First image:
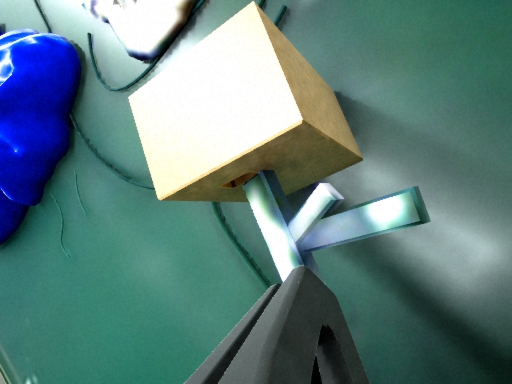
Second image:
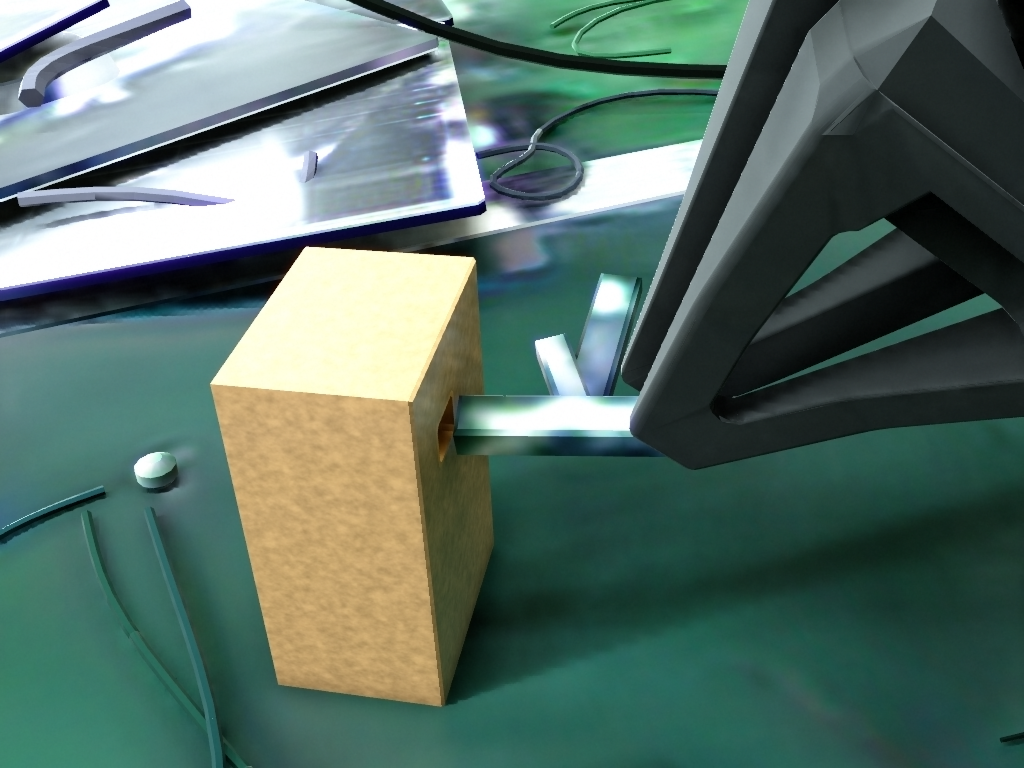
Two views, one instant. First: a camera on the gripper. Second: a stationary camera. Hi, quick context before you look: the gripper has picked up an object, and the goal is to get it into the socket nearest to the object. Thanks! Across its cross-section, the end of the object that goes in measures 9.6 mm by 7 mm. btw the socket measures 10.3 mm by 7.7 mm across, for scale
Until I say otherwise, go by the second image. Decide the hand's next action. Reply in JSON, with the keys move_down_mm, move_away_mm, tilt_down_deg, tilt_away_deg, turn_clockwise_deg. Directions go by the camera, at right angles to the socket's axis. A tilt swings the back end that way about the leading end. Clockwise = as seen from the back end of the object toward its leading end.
{"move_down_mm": 0.9, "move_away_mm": -5.0, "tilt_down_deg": 2, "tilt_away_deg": 0, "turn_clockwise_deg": 14}

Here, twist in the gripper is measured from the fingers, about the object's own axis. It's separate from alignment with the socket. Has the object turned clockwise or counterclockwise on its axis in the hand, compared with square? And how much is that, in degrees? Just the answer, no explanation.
7° counterclockwise
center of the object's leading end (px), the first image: (257, 176)
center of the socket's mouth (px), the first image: (240, 180)
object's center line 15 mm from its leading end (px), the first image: (275, 223)
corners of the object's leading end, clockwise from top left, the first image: (239, 183), (260, 169), (275, 169), (255, 183)
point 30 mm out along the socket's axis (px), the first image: (275, 278)
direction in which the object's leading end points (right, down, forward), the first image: [-0.34, -0.91, 0.25]
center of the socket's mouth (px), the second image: (446, 428)
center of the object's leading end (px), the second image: (456, 424)
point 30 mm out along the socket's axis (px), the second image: (621, 444)
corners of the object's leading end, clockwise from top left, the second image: (458, 392), (463, 417), (455, 457), (449, 432)
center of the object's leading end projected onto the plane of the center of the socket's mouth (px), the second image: (453, 424)
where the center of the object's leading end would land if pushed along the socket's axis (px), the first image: (256, 174)
